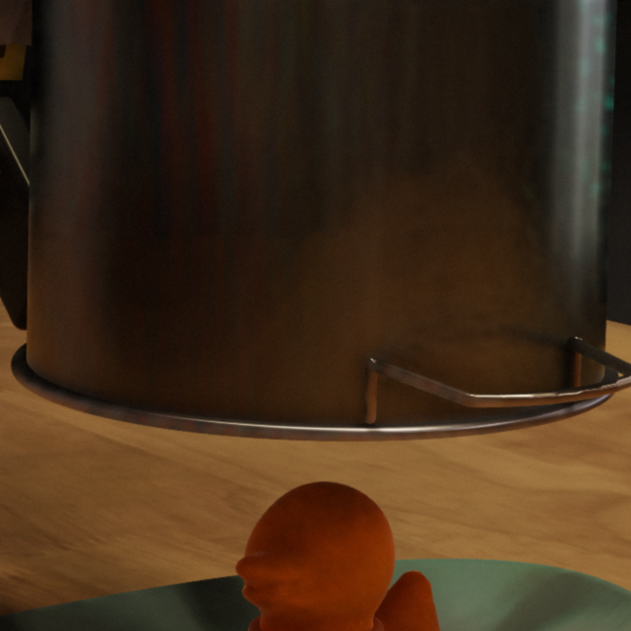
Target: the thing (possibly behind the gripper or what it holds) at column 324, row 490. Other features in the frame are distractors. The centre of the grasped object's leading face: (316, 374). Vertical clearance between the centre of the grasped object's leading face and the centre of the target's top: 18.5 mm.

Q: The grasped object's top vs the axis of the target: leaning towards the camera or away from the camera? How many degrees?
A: 0°
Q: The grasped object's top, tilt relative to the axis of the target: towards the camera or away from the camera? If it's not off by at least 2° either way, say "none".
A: none
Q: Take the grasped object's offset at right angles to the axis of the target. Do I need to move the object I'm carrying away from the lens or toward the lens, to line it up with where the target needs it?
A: I need to move it toward the lens.
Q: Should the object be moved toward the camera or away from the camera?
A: toward the camera
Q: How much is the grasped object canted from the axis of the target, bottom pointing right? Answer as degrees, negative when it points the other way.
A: -1
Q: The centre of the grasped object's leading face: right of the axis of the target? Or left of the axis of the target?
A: left
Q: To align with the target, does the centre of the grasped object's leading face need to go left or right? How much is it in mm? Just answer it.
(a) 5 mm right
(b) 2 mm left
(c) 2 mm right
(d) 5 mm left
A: c
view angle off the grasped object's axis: 78°
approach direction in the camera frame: [-0.03, 0.99, 0.17]
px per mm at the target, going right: 6.3
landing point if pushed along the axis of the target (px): (315, 487)
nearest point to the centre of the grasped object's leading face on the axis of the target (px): (326, 376)
